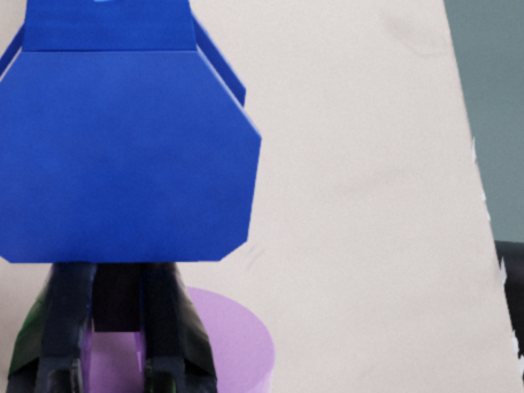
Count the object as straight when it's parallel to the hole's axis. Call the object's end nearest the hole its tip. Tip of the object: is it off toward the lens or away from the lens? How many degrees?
Away from the lens, 11°

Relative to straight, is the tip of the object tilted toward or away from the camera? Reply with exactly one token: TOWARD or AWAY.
AWAY

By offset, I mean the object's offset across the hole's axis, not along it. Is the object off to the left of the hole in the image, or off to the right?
It's off to the left.

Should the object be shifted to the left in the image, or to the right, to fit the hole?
It should be shifted to the right.

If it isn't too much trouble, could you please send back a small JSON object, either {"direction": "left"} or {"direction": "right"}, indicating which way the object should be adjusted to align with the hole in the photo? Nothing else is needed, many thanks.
{"direction": "right"}

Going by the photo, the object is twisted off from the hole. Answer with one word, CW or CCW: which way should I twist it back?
CCW
